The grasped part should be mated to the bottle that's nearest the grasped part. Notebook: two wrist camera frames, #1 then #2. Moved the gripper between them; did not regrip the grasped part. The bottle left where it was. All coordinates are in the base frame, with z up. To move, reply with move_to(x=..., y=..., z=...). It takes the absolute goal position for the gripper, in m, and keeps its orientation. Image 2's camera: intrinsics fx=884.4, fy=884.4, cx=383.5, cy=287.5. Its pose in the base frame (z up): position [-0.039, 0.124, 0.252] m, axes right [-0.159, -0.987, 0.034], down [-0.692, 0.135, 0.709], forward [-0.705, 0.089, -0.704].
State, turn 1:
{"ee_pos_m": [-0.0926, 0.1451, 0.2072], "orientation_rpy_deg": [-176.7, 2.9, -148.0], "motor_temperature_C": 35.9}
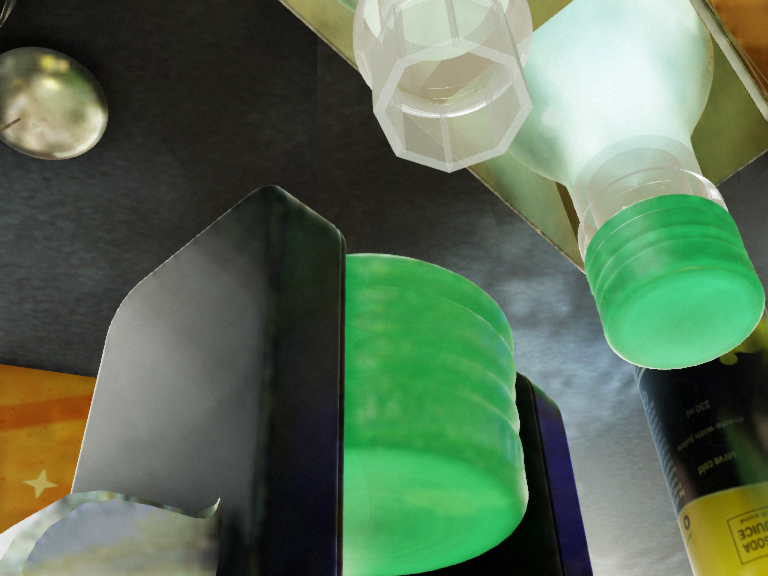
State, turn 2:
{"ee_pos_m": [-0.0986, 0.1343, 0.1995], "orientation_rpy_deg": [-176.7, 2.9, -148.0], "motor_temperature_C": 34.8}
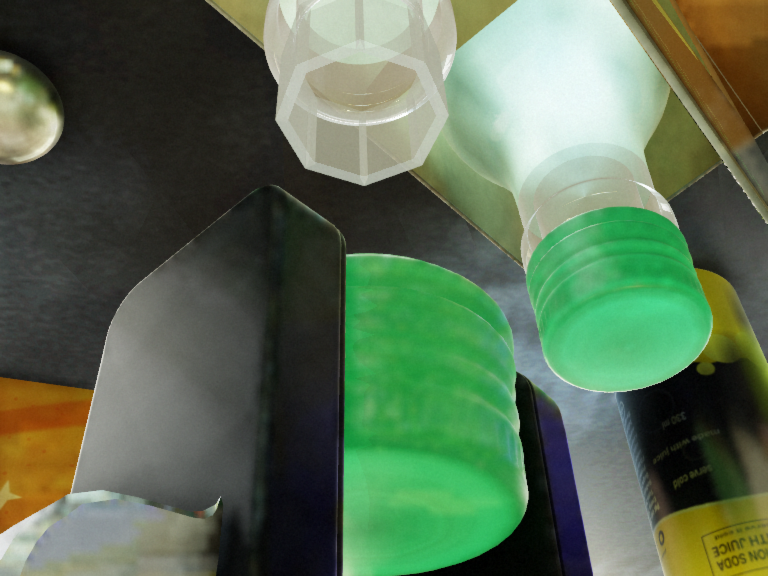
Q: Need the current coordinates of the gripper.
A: [-0.0986, 0.1343, 0.1995]
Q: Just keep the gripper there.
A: move_to(x=-0.0986, y=0.1343, z=0.1995)
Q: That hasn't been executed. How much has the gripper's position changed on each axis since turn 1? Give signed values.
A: [-0.0060, -0.0108, -0.0077]
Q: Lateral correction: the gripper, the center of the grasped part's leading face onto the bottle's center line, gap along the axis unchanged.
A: move_to(x=-0.0988, y=0.1343, z=0.1995)
